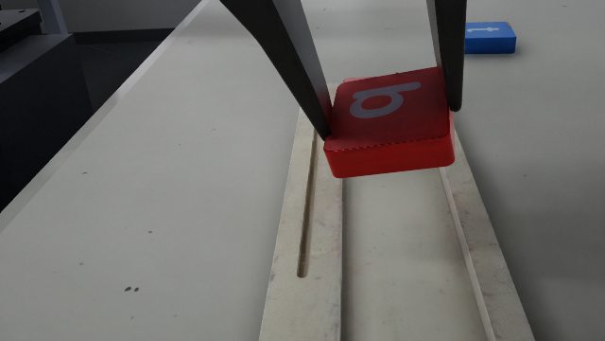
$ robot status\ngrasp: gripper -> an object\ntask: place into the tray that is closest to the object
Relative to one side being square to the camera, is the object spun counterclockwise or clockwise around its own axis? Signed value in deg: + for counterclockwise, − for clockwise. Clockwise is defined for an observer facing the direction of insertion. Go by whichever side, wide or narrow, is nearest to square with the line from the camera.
-12

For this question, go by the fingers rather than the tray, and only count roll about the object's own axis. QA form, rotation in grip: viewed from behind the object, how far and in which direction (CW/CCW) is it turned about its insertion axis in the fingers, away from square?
9° CW

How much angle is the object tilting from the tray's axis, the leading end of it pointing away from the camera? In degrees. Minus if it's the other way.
12

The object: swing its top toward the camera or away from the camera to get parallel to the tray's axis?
Away

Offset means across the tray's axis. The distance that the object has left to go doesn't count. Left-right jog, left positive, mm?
-1.8 mm

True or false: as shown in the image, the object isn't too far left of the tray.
False

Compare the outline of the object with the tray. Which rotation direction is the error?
Clockwise

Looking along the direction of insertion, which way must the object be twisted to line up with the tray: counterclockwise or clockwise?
counterclockwise

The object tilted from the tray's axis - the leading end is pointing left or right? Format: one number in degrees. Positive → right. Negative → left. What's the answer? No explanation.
12

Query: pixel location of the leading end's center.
(394, 134)

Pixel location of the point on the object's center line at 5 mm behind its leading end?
(391, 119)

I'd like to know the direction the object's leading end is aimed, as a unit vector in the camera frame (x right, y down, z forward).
[0.30, 0.74, 0.60]

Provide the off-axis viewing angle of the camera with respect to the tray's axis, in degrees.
56 deg

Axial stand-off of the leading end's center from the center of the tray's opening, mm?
28.4 mm

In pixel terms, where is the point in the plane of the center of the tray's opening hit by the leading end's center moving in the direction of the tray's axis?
(393, 221)

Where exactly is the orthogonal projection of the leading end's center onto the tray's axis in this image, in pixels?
(401, 134)
